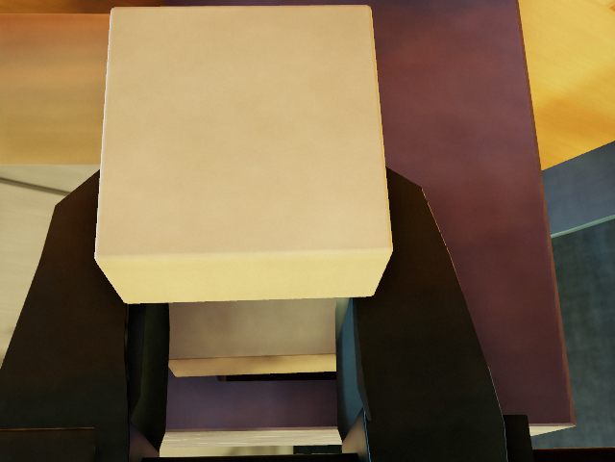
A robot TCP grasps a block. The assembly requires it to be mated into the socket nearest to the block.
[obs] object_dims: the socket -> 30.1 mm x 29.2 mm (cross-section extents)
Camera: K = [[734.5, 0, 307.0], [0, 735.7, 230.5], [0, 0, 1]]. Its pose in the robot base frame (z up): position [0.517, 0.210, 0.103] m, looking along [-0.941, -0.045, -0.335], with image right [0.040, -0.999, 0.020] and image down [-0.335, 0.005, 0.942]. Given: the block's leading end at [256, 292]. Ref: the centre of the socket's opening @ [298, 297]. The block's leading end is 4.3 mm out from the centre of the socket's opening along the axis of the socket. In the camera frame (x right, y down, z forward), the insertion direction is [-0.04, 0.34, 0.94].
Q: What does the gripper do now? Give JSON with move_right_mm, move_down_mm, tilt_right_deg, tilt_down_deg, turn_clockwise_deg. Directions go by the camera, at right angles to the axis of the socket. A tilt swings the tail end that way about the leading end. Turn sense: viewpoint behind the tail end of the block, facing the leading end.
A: {"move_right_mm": 7.6, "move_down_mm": -0.2, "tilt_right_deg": 0, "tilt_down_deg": 2, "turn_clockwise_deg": 1}

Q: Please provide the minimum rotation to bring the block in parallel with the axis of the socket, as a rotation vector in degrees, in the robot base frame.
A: [0, -2, 0]

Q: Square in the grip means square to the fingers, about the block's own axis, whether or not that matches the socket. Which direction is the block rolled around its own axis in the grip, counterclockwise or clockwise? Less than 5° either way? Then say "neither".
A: neither

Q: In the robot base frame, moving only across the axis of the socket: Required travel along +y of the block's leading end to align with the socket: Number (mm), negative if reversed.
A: -7.6

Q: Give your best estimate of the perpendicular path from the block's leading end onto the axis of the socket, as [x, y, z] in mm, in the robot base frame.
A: [0.0, -7.6, -0.1]

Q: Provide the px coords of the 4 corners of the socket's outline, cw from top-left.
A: [220, 221], [373, 221], [381, 379], [217, 381]

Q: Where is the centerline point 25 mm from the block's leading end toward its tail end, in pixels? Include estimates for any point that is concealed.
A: [253, 244]

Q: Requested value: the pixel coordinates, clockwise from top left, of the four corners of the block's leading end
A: [178, 218], [331, 215], [340, 372], [174, 378]

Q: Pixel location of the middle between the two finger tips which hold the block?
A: [253, 198]

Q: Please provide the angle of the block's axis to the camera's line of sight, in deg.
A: 16

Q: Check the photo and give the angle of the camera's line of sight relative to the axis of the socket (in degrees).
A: 14

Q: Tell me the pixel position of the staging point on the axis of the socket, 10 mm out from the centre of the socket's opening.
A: [300, 283]

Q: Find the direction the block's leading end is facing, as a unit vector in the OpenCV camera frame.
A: [-0.04, 0.36, 0.93]

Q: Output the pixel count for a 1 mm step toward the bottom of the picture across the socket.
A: 5.3

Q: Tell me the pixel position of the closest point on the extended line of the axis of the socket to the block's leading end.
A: [299, 292]

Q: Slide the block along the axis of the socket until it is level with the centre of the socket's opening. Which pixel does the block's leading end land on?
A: [257, 298]

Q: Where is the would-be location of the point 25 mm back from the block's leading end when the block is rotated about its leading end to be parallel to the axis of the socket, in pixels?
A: [252, 249]
